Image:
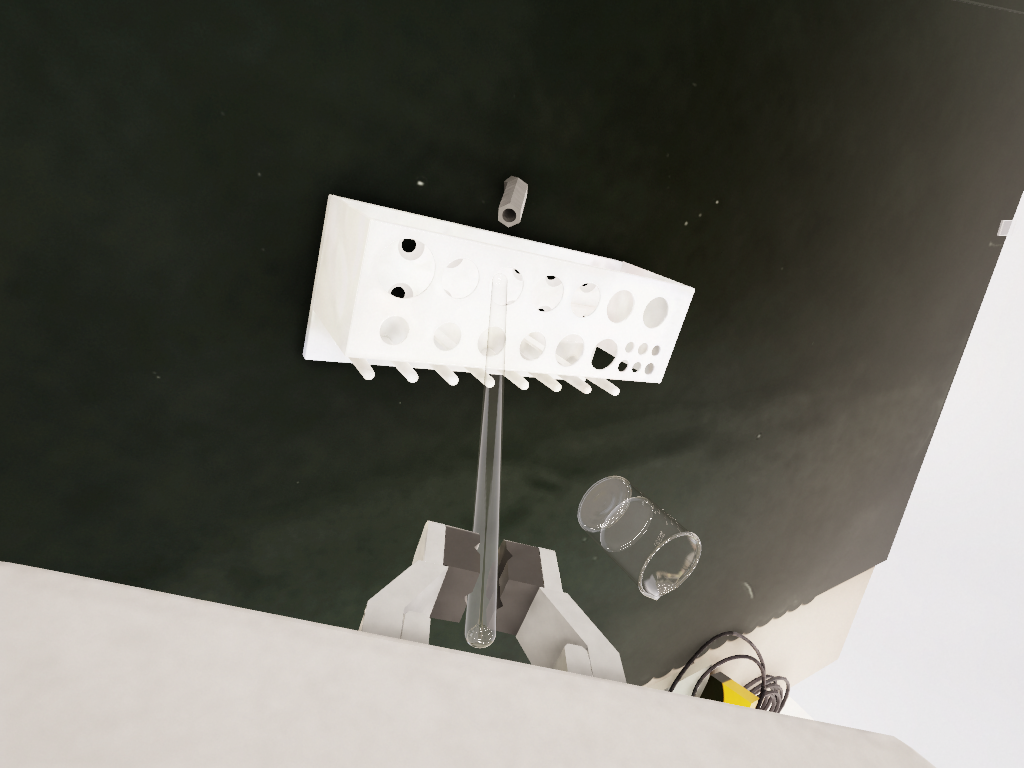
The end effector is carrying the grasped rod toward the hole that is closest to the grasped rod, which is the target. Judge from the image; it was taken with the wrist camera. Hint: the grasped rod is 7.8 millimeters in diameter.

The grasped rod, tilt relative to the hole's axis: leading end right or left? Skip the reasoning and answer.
left
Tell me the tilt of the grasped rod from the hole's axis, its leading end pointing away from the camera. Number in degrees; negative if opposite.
+2.4
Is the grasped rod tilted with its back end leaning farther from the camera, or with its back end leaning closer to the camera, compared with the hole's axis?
closer
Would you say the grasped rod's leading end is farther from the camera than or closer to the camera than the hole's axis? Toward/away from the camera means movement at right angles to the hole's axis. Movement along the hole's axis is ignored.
farther
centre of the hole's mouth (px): [509, 215]
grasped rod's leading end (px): [500, 278]
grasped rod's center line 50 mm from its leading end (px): [497, 327]
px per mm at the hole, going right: 1.7
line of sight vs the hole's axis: 21.6 deg
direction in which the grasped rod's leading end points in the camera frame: [0.01, -0.58, 0.81]
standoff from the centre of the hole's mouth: 71 mm
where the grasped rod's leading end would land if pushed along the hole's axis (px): [514, 226]
